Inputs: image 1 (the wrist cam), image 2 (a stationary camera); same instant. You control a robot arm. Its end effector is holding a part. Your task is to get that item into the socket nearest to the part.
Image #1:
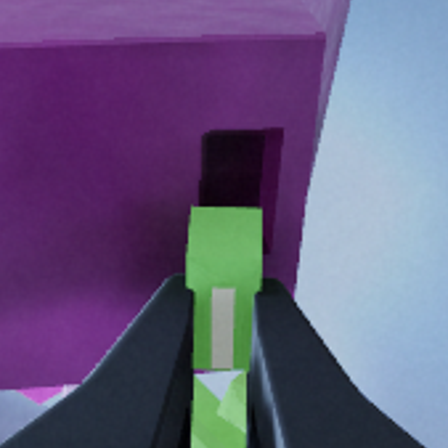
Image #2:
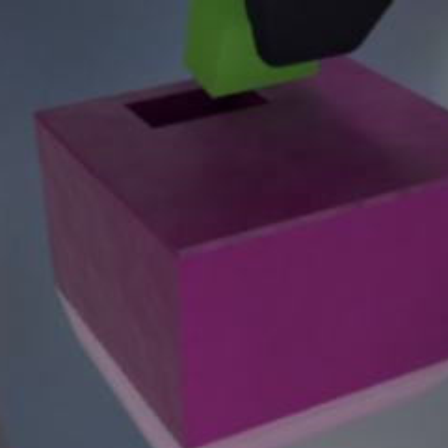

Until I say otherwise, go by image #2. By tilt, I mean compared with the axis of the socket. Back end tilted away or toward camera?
toward
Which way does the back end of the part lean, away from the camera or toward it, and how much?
Toward the camera, 12 degrees.
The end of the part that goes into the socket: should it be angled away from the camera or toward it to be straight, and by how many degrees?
Toward the camera, 12°
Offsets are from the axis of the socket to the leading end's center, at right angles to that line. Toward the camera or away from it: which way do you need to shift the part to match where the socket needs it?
Toward
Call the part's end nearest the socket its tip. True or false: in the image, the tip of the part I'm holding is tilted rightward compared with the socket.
False
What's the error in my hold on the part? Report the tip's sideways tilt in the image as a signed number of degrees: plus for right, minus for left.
-8°
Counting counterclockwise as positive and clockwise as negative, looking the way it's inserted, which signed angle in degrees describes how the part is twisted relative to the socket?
3°
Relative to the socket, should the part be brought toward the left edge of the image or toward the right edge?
It should be brought toward the left edge.
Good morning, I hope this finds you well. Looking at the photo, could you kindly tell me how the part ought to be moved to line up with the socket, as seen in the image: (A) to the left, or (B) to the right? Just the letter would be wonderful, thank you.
A
